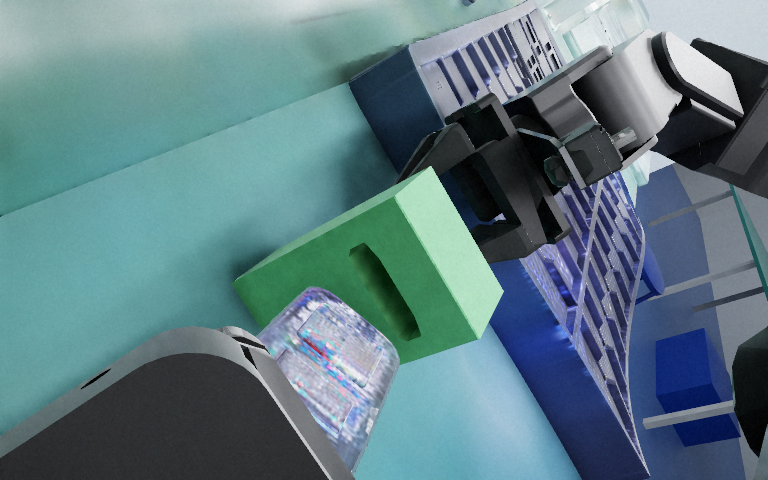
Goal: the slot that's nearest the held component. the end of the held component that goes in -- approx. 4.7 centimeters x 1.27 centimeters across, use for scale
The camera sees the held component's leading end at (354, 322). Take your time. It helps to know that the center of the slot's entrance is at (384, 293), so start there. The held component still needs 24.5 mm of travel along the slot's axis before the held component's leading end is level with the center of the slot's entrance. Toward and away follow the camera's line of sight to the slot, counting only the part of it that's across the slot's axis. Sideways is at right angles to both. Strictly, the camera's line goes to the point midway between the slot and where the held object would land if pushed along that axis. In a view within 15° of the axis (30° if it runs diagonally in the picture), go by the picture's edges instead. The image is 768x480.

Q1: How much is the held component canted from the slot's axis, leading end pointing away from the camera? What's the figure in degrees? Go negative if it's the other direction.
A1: +11
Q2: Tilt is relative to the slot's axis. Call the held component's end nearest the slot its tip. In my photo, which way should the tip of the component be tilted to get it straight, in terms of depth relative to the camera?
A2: Toward the camera
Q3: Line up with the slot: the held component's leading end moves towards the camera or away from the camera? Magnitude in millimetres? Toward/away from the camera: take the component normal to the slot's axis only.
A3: towards, 2 mm
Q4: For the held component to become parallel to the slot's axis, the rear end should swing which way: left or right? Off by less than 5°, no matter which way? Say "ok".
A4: ok
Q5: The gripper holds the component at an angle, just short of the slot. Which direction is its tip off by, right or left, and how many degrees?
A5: Left, 4 degrees
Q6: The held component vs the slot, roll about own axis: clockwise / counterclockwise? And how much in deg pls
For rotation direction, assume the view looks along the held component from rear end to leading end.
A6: counterclockwise, 21°
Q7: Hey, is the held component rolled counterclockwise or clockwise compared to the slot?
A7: counterclockwise
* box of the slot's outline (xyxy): [348, 245, 419, 340]
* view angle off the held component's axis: 31°
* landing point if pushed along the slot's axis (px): (379, 294)
